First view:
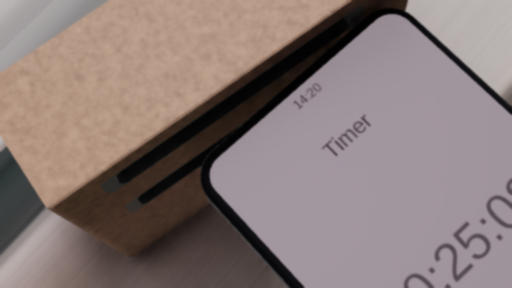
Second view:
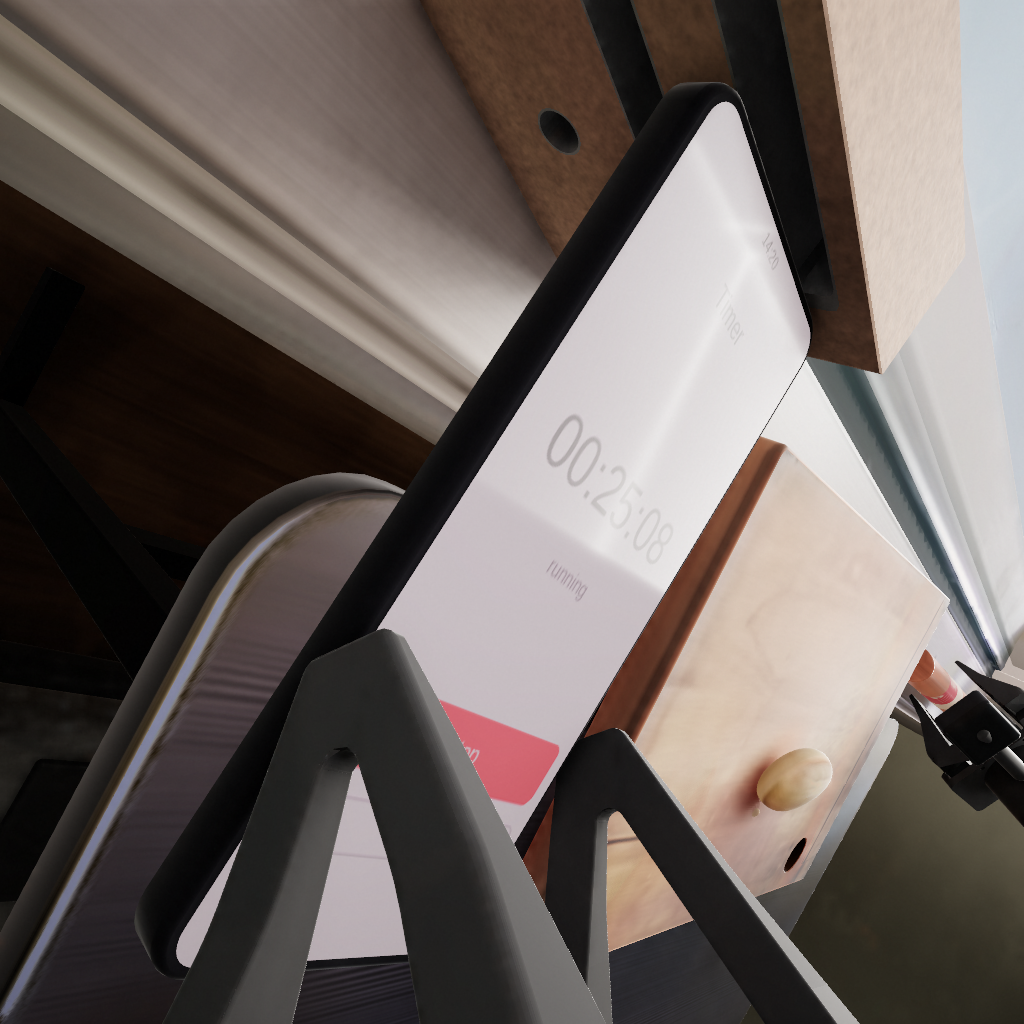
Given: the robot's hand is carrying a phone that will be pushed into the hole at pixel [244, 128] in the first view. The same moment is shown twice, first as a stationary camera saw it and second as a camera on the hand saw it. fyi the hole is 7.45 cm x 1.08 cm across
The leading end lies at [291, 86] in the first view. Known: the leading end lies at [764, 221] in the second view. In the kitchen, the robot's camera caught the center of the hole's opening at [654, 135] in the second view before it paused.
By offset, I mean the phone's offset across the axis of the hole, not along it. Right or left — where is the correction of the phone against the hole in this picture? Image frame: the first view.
Left

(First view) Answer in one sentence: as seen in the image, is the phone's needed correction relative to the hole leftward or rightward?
Its needed correction is leftward.

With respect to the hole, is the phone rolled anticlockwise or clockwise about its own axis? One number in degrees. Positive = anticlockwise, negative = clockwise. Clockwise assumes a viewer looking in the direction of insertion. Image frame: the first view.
-2

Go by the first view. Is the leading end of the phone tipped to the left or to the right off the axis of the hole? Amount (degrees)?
Left, 7°

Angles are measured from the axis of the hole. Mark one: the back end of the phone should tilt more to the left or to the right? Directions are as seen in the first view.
left

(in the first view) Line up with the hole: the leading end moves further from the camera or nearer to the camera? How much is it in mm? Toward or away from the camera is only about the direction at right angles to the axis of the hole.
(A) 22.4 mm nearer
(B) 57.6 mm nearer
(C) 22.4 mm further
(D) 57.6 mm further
C
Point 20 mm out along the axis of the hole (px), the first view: [284, 182]
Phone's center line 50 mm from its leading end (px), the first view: [426, 222]
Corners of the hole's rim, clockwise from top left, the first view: [136, 198], [347, 51], [345, 64], [143, 205]
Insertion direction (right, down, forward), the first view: [-0.58, -0.78, 0.25]
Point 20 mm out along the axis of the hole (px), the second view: [595, 205]
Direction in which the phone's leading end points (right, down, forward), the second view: [0.53, -0.84, 0.10]
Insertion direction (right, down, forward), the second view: [0.61, -0.78, 0.18]
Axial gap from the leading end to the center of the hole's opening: 4.8 mm
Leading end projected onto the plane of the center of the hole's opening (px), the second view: [777, 203]
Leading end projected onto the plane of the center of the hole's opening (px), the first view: [280, 72]

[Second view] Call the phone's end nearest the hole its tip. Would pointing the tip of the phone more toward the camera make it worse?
Yes

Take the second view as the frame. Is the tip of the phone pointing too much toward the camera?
Yes
